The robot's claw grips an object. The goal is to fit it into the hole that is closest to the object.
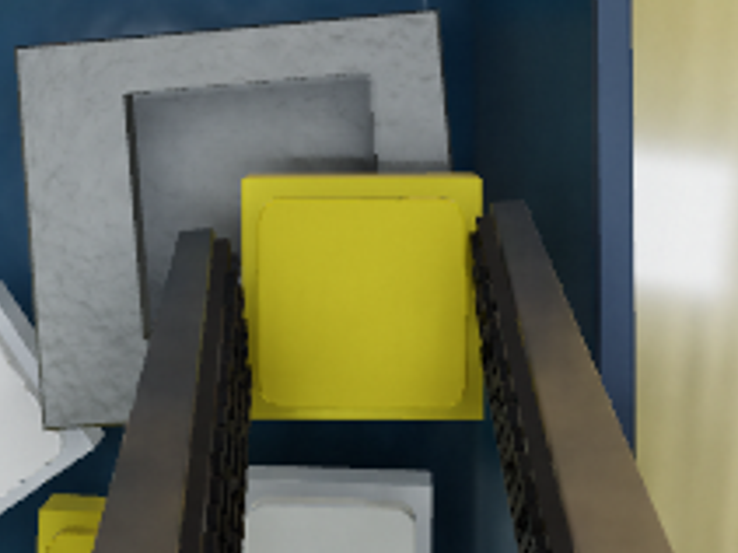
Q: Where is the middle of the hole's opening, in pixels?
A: (255,206)
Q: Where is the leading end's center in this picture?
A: (361,288)
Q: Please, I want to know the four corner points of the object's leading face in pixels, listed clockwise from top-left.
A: (247,174), (475,173), (477,404), (248,403)
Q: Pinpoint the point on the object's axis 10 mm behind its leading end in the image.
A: (361,298)
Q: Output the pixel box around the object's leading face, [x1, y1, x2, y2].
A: [247, 173, 477, 404]
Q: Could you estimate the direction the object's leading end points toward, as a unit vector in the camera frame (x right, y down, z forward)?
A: [0.05, 0.04, 1.00]
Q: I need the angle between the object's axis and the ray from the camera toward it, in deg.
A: 8
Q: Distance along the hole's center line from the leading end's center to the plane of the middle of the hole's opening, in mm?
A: Unclear from nearly end-on: about 10 to 32 mm. A look from the side would settle it.
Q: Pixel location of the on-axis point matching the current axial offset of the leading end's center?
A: (247,213)
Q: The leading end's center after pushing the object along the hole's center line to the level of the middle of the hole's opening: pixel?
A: (362,276)
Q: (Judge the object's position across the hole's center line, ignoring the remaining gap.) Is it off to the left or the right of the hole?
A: right
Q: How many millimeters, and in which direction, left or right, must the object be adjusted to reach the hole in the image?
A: 15.6 mm, left
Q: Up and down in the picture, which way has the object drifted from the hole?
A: Down
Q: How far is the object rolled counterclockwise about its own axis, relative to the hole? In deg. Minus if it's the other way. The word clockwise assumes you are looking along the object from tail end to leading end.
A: -5
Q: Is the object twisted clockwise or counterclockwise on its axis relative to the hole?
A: clockwise
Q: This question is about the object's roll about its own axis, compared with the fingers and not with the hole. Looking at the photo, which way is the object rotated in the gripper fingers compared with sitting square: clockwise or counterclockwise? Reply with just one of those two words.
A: clockwise
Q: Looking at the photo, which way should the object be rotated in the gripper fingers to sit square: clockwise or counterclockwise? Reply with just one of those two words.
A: counterclockwise
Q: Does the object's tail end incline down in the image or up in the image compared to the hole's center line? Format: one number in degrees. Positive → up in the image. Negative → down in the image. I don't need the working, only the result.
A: -1
